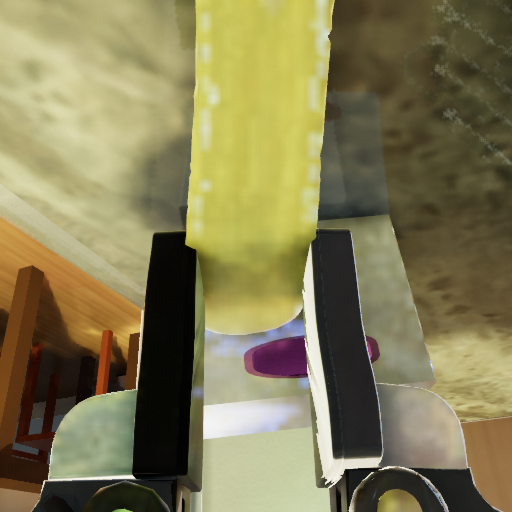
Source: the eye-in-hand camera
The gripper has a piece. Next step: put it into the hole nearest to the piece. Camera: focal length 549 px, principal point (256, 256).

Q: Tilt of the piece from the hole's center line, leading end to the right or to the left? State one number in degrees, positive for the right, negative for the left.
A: 1
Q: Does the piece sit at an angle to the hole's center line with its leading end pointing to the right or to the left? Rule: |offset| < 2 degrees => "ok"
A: ok
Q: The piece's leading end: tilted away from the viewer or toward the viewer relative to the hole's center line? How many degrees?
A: 1 degree away
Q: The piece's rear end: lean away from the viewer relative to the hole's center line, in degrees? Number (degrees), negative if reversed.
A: -1
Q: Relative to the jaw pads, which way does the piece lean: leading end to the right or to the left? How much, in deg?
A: 1 degree right
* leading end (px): (248, 329)
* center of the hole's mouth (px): (311, 355)
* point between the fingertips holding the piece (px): (248, 260)
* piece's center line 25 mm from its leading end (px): (246, 278)
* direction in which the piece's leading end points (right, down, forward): [0.01, 0.49, 0.87]
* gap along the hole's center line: 8.3 mm
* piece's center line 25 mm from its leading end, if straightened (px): (248, 276)
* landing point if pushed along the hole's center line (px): (249, 343)
